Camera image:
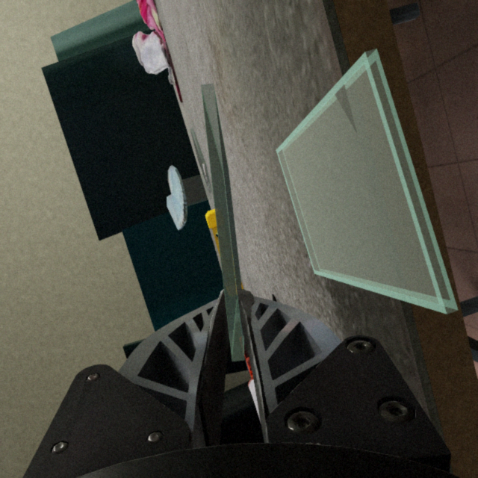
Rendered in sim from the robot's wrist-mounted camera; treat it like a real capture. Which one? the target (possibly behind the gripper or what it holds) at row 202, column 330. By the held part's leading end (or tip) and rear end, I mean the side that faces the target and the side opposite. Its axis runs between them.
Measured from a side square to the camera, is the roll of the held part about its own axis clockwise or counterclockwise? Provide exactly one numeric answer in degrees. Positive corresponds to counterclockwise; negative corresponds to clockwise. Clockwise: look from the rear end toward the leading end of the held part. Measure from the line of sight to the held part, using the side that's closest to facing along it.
+2

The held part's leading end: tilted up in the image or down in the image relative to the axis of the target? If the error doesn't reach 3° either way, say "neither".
Down

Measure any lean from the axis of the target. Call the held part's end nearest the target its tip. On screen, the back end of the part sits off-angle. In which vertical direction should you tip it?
Down

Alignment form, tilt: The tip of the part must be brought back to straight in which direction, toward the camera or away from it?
The tip must be brought back 6° away from the camera.

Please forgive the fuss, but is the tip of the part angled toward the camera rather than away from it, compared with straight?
Yes

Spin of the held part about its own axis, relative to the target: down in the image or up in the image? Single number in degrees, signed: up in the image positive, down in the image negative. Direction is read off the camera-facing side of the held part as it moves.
+2

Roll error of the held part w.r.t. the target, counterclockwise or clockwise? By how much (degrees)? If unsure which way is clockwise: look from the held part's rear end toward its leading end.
2° counterclockwise

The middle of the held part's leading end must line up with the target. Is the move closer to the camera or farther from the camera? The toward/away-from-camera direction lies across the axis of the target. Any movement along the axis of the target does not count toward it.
Closer
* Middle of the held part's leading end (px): x=233, y=230
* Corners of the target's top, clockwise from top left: x=367, y=46, x=446, y=315, x=313, y=274, x=275, y=149
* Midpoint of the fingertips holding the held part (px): x=231, y=291
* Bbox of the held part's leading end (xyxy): [213, 83, 244, 364]
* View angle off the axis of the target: 72°
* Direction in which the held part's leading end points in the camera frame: [0.99, -0.11, 0.00]
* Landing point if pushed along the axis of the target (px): x=326, y=202
